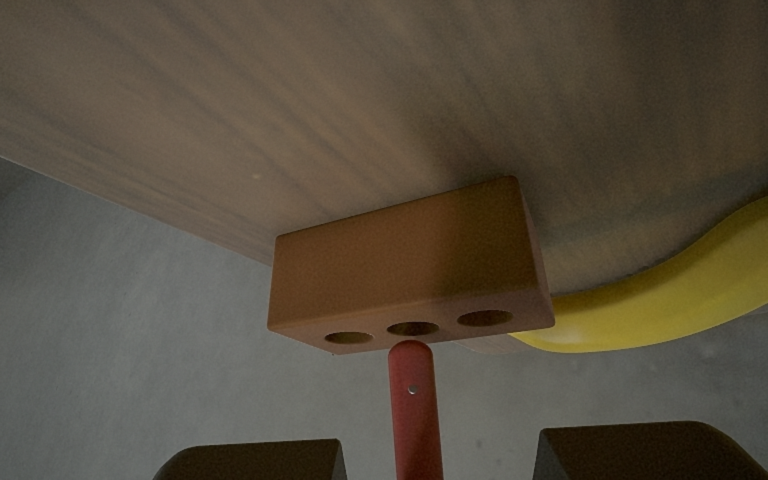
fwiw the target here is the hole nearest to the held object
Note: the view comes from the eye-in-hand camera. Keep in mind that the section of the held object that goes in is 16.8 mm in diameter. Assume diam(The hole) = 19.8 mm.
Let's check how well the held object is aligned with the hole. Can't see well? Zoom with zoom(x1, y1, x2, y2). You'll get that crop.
zoom(300, 240, 540, 480)
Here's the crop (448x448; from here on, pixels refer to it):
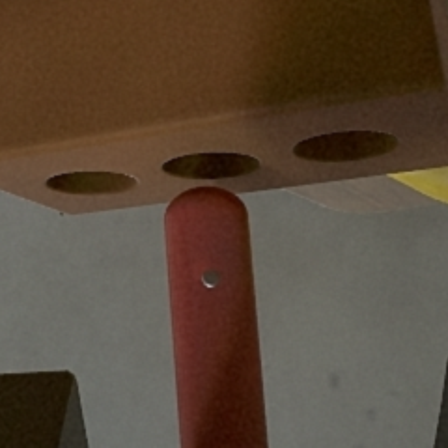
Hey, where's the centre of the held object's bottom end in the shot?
(203, 189)
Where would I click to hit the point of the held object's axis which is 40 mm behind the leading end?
(221, 411)
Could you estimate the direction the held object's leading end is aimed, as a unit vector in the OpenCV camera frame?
[-0.05, -0.88, 0.47]
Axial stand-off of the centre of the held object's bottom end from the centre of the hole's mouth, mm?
5.1 mm
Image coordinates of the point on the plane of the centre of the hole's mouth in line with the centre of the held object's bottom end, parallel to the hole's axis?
(202, 164)
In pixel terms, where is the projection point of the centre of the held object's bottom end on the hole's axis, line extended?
(212, 190)
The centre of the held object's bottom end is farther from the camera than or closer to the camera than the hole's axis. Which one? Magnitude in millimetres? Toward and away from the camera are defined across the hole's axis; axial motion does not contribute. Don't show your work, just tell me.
closer, 1.6 mm
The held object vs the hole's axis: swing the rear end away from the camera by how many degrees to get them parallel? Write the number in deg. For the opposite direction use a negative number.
+1.4
